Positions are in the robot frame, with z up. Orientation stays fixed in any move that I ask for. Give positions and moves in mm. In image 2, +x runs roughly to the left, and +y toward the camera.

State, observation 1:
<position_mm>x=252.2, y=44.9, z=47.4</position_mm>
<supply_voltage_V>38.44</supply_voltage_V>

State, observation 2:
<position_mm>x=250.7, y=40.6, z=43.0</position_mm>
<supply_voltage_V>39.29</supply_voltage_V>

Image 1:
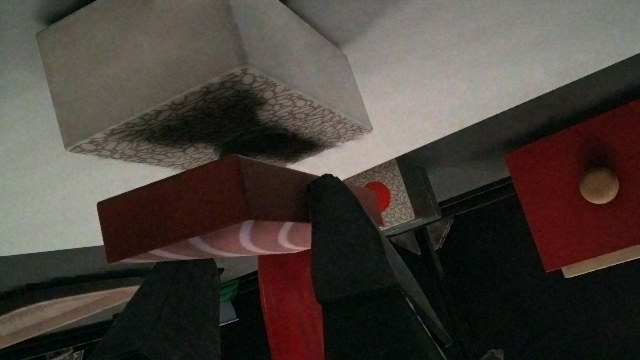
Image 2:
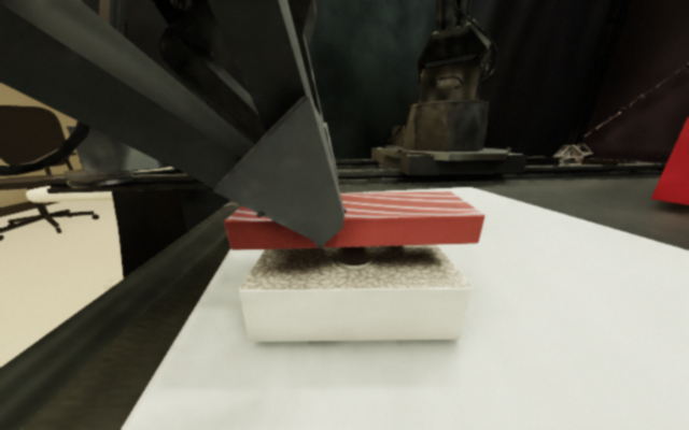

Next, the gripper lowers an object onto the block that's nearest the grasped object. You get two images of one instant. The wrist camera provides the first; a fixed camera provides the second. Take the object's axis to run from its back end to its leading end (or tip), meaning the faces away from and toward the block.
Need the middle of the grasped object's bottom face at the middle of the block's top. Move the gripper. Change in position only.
x=0.0, y=0.0, z=-10.3
